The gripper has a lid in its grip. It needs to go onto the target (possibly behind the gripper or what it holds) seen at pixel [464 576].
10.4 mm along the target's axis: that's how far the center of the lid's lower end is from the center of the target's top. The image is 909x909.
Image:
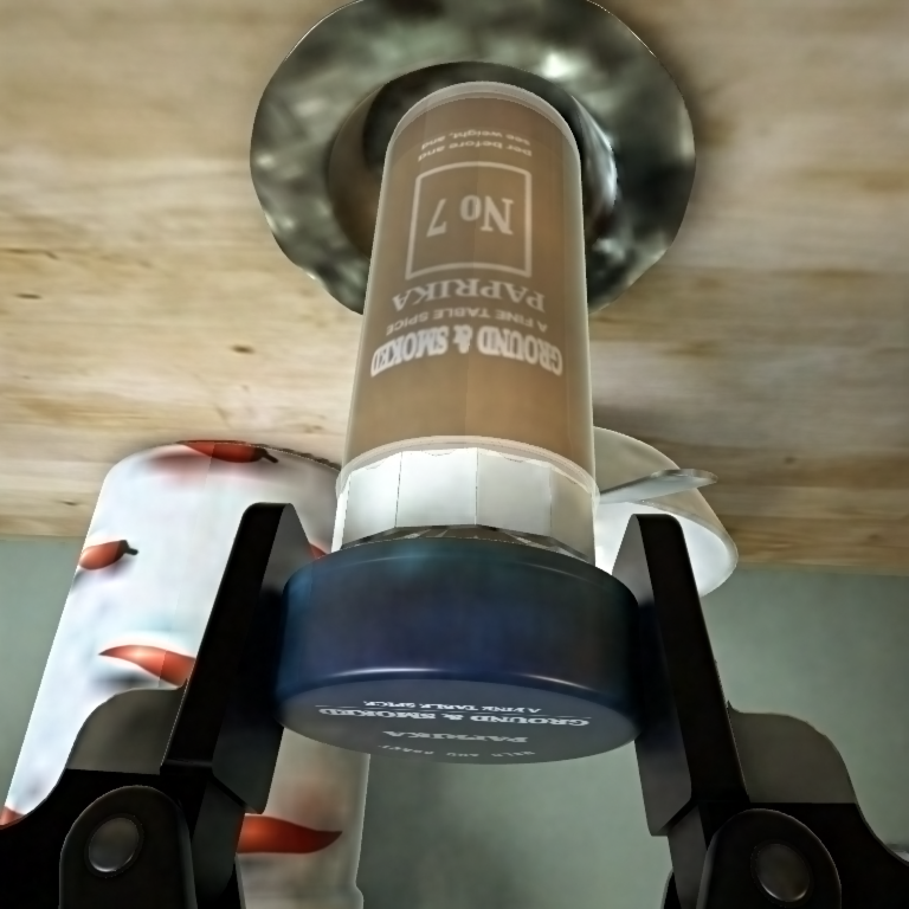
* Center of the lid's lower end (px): (459, 615)
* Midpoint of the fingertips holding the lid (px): (463, 524)
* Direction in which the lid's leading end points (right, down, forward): [0.05, -0.83, 0.55]
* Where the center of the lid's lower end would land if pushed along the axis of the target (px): (462, 549)
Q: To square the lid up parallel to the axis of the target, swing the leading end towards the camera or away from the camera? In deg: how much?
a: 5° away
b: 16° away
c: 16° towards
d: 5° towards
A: d
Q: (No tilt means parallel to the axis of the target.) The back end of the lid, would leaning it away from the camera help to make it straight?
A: Yes
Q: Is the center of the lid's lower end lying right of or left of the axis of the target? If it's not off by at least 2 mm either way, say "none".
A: none
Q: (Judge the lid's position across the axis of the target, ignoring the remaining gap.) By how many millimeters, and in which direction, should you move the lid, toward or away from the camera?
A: 12.7 mm away from the camera
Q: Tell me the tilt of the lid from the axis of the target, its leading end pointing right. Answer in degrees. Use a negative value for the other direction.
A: 0
